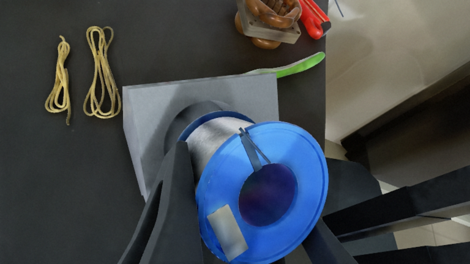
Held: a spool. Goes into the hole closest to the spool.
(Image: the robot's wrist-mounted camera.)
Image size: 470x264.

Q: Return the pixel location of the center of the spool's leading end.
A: x=221, y=161
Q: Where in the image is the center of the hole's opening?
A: x=209, y=145
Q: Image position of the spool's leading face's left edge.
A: x=170, y=168
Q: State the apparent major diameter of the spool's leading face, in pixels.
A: 103 px
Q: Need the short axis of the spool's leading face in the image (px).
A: 91 px
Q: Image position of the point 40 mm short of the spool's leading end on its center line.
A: x=268, y=195
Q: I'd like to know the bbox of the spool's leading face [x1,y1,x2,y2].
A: [170, 110, 265, 209]
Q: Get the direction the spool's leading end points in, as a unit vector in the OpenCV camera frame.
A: [-0.42, -0.18, 0.89]
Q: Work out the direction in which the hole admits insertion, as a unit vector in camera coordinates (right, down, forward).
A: [-0.43, -0.17, 0.89]
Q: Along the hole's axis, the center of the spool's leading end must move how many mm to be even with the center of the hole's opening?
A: 24 mm
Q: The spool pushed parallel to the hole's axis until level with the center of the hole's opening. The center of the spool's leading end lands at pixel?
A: x=204, y=149
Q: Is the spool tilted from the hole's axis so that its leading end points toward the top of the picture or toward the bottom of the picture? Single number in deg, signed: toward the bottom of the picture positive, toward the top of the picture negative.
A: -1
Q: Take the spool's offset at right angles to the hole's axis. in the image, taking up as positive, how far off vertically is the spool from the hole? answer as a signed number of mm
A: -2 mm
